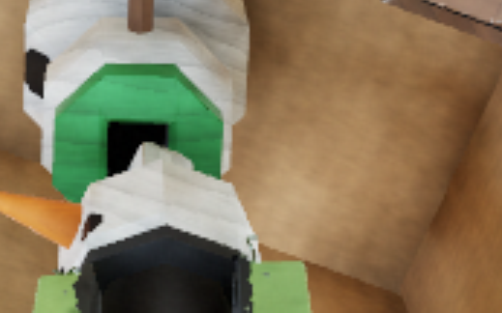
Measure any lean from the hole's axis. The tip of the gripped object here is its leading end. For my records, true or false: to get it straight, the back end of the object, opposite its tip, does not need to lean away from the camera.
True

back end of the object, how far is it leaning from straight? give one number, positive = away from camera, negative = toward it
+9°

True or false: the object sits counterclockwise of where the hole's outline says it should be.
False.

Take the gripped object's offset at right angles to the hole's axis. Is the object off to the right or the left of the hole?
It's off to the right.

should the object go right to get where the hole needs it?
no

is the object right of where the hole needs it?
yes

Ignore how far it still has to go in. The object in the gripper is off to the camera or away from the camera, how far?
To the camera, 1 mm.

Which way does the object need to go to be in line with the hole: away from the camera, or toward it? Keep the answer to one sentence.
It needs to go away from the camera.
